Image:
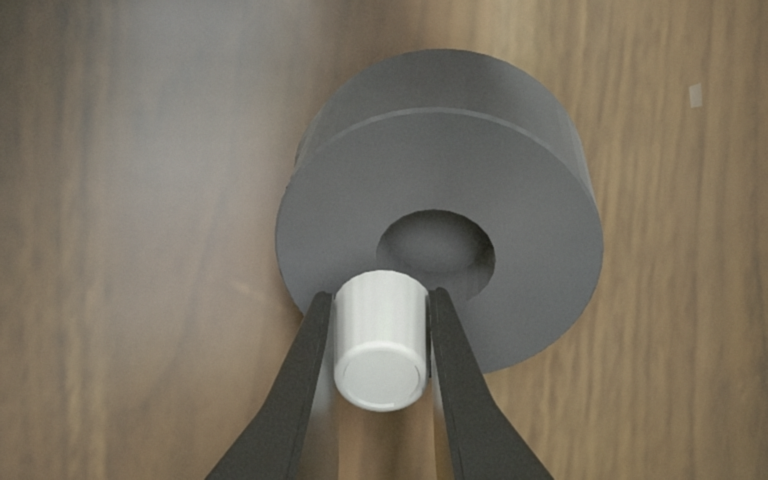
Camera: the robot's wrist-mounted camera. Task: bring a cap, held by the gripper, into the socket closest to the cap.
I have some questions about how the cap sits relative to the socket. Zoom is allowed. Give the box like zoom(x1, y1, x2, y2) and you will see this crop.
zoom(240, 160, 560, 480)
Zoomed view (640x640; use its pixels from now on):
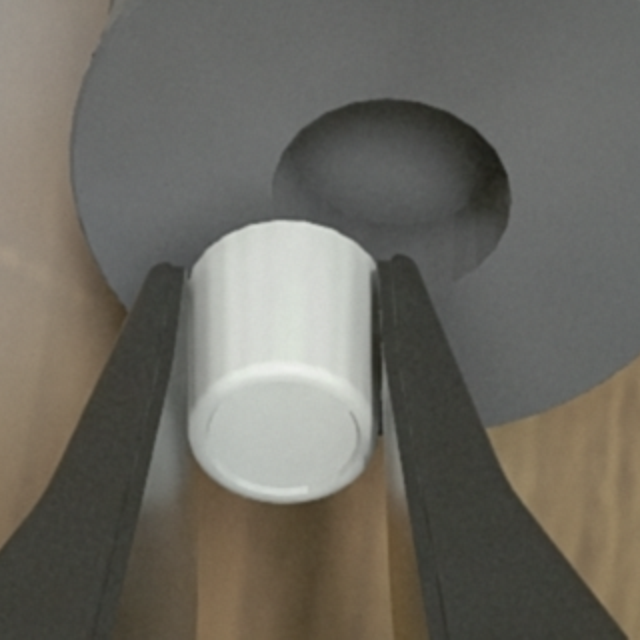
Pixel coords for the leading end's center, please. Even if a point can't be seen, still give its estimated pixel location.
[286, 297]
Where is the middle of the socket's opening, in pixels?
[390, 200]
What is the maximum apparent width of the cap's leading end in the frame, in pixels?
201
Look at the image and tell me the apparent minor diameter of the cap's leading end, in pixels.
155
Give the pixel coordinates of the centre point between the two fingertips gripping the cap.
[293, 316]
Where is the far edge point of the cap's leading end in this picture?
[278, 372]
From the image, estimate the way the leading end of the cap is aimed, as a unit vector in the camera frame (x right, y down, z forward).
[0.01, -0.56, 0.83]
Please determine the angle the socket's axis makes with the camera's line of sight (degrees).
35
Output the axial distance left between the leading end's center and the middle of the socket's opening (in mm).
2.0
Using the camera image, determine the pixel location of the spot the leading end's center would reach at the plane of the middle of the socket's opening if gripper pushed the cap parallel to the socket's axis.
[288, 283]
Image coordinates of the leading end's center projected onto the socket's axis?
[389, 214]
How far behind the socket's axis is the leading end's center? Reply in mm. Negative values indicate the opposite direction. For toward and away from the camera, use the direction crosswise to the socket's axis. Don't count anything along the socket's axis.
10.0
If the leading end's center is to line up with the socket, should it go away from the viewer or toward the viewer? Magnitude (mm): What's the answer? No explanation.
10.0 mm toward
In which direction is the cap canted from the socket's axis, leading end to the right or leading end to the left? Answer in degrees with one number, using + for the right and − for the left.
-5
